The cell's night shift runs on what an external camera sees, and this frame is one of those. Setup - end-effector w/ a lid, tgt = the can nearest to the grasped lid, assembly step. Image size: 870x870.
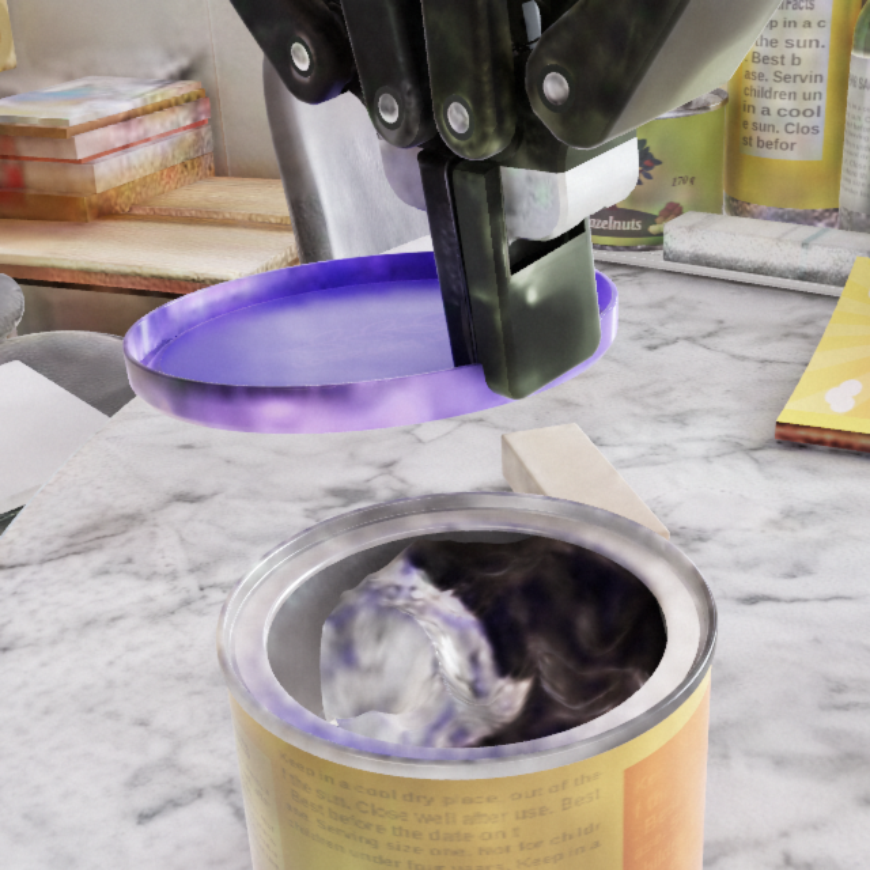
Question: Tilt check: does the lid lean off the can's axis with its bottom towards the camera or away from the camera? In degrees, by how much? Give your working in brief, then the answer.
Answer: Bottom at [375, 352]
10 mm back along its center line: [369, 298]
If it were straight, that would be at [371, 299]
The difference has a component of 1.5 px away from the camera
At about 1.81 px/mm, that's 1.5 / 1.81 = 0.8 mm
Its tail end leans asin(0.8 / 10) = 5° that way, so its bottom points towards the camera
So: Towards, 5 deg
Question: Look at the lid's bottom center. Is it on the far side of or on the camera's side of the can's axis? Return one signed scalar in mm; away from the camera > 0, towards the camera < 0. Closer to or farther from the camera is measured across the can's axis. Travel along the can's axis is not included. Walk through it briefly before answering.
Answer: Bottom at [375, 352], can at [464, 603]
Gap along the axis ≈ 37.6 mm
Pushed straight on, it lands at [389, 537]
Its miss has a component of 71.0 px away from the camera
Scale that way ≈ 2.79 px/mm
Offset = 71.0 / 2.79 = 25.4 mm
So: 25.4
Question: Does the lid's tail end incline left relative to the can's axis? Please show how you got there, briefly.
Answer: Bottom at [375, 352]
10 mm back along its center line: [369, 298]
If it were straight, that would be at [371, 299]
The difference has a component of 2.3 px left
At about 5.69 px/mm, that's 2.3 / 5.69 = 0.4 mm
Its tail end leans asin(0.4 / 10) = 2° that way, so its bottom points right
So: Yes
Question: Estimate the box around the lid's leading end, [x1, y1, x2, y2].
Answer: [135, 291, 616, 437]
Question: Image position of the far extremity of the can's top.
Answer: [451, 490]
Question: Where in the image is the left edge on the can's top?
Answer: [215, 620]
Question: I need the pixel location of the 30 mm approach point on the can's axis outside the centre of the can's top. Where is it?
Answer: [456, 446]
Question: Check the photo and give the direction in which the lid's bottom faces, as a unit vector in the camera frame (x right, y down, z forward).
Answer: [0.10, 0.94, 0.34]
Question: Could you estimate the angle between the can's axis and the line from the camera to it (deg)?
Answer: 58 deg
